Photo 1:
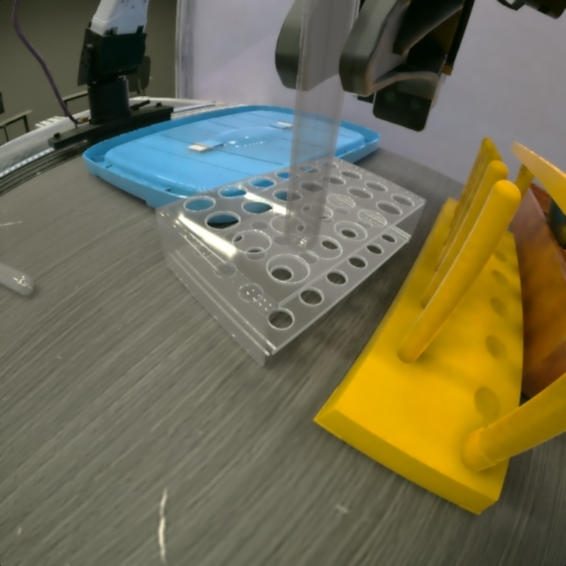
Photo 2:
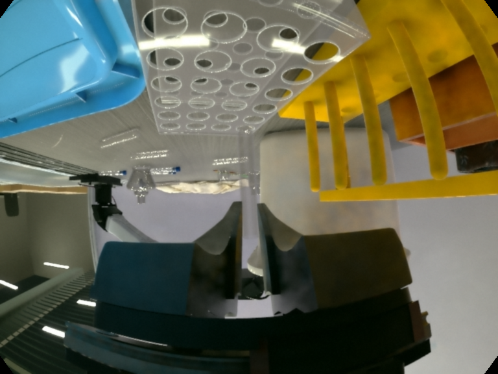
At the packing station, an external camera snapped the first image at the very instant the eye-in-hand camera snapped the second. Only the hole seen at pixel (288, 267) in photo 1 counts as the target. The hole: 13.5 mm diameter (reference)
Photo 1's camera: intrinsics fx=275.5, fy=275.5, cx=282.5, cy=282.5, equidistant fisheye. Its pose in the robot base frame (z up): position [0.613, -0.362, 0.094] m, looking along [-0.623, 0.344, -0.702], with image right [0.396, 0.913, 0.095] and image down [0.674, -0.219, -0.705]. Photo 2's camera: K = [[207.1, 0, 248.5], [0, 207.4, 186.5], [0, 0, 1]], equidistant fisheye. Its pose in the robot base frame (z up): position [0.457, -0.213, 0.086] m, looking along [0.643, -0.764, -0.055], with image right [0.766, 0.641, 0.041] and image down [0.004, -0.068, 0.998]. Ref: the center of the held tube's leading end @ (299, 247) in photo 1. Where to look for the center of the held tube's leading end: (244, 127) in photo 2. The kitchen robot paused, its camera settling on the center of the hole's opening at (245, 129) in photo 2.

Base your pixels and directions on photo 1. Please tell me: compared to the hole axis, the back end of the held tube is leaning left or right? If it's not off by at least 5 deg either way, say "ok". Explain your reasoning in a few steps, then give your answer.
Leading end at (299, 247)
50 mm back along its center line: (319, 102)
If it were straight, that would be at (323, 99)
The difference has a component of 4.0 px left
At about 3.97 px/mm, that's 4.0 / 3.97 = 1.0 mm
Its back end leans asin(1.0 / 50) = 1° that way, so its leading end points right
Final answer: ok
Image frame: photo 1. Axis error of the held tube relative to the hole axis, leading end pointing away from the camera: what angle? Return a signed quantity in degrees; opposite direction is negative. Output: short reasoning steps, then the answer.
If it were straight, the held tube would be seen about 53° from end-on
It's seen about 47° from end-on
Its back end leans 53 - 47 = 6° towards the camera, so its leading end points away from the camera
Final answer: 6
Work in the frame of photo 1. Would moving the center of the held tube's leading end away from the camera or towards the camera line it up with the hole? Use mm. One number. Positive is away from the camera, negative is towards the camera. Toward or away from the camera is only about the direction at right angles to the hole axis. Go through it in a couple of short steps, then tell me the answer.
Photo 1: leading end at (299, 247), hole at (288, 267)
Photo 2: leading end at (244, 127), hole at (245, 129)
Let g be the gap along the axis, d the offset away from photo 1's camera, and s the offset to the right in photo 1
s ≈ 2.7 mm
In photo 1 it looks 7.5 mm out along the axis: 0.75 g + 0.66 d - 0.01 s = 7.5
In photo 2 it looks -0.9 mm out along the axis: 0.94 g - 0.31 d - 0.11 s = -0.9
Solving: g = 2.3 mm, d = 8.8 mm
Final answer: -8.8
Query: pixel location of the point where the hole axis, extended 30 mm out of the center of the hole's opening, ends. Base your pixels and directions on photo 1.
(300, 183)
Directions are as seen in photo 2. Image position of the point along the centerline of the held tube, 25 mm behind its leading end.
(246, 162)
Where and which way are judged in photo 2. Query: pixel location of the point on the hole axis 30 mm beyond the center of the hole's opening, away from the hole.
(246, 168)
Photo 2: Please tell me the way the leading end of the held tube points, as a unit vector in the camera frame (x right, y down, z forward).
[-0.05, -1.00, -0.05]
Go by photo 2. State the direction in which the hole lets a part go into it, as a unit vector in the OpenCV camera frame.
[-0.04, -1.00, 0.06]
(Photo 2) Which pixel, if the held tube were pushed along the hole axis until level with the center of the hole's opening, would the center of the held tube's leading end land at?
(244, 124)
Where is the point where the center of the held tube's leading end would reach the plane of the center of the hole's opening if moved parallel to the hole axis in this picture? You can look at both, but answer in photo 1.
(298, 252)
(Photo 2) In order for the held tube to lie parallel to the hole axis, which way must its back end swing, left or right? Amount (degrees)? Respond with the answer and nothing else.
1 deg left
